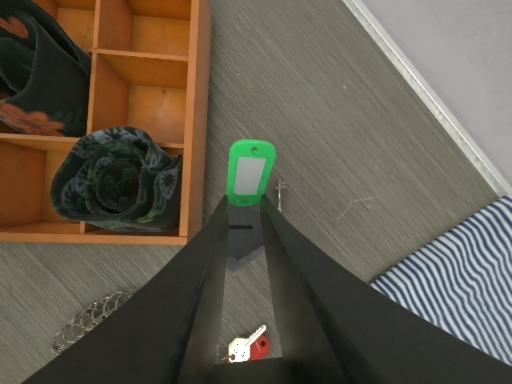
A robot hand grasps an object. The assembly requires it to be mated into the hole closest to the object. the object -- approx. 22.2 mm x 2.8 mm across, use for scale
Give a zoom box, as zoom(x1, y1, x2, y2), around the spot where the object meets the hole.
zoom(170, 130, 310, 270)
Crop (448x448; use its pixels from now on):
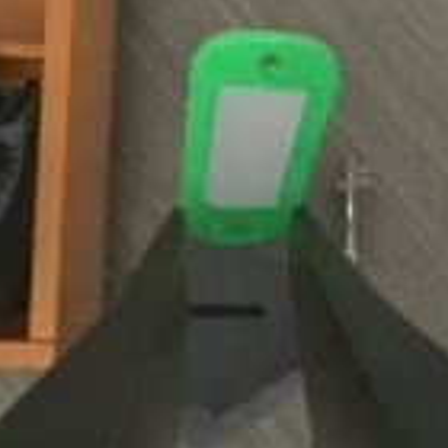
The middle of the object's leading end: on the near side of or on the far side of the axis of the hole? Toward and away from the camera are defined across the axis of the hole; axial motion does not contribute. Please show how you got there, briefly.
Leading end at [232, 240], hole at [216, 310]
Gap along the axis ≈ 26.4 mm
Pushed straight in, it lands at [221, 300]
Its miss has a component of 11.2 px to the far side
Scale that way ≈ 3.77 px/mm
Offset = 11.2 / 3.77 = 3.0 mm
Answer: far side
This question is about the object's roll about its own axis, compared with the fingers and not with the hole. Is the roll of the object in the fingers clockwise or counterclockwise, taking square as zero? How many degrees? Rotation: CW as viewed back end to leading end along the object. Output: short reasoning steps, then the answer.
Across its leading end, its midline runs from [205, 240] to [259, 241]
Square in the fingers, that would run from [205, 239] to [259, 241]
So it's rolled about 2° counterclockwise
Answer: 2° counterclockwise
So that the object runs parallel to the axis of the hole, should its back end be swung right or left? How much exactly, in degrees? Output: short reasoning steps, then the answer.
Leading end at [232, 240]
30 mm back along its center line: [253, 136]
If it were straight, that would be at [251, 140]
The difference has a component of 1.7 px right
At about 6.1 px/mm, that's 1.7 / 6.1 = 0.3 mm
Its back end leans asin(0.3 / 30) = 1° that way, so its leading end points left
Answer: 1° left
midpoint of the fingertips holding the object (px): [233, 217]
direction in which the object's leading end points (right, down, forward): [-0.17, 0.63, 0.76]
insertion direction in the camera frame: [-0.16, 0.61, 0.78]
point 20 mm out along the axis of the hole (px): [224, 268]
